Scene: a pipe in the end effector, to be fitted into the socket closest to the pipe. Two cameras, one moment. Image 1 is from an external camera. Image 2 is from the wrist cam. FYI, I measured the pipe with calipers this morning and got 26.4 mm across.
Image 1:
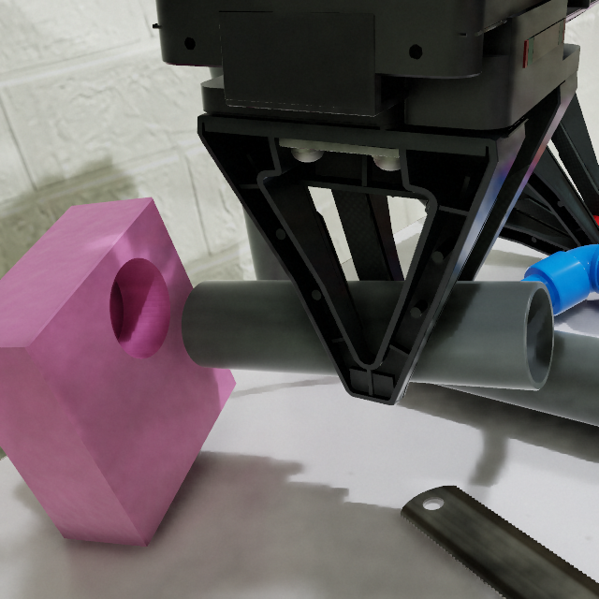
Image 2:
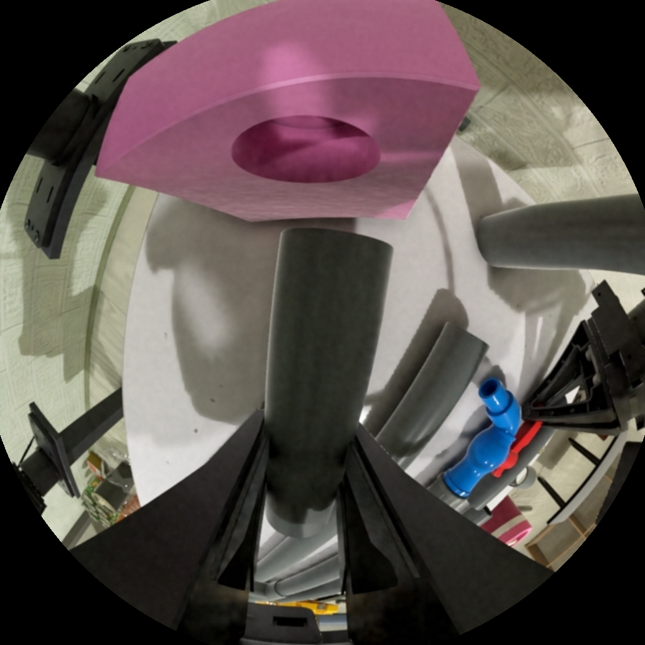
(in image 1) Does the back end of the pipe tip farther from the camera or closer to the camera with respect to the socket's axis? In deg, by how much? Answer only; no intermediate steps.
closer, 6°
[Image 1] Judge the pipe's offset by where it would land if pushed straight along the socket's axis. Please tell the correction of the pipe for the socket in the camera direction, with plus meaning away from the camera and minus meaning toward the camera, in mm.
-11 mm
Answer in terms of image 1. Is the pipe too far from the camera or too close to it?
Too far from the camera, by 11 mm.
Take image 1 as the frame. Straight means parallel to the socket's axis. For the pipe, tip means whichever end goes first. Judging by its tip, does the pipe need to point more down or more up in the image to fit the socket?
down
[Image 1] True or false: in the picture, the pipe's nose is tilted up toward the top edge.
True
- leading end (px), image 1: (208, 323)
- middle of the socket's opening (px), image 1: (141, 308)
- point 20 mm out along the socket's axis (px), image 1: (198, 305)
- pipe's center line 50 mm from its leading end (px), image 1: (355, 329)
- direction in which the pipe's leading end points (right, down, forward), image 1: [-0.86, -0.01, 0.52]
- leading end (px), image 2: (337, 240)
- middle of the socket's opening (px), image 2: (305, 157)
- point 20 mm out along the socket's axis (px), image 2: (301, 250)
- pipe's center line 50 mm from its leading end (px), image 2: (310, 424)
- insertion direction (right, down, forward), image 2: [0.03, -0.98, -0.21]
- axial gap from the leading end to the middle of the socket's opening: 16 mm
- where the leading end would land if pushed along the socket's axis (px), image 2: (339, 175)
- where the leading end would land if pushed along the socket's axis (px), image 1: (163, 325)
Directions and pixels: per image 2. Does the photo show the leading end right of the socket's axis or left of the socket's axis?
right
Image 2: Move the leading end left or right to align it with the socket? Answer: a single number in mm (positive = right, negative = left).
-8
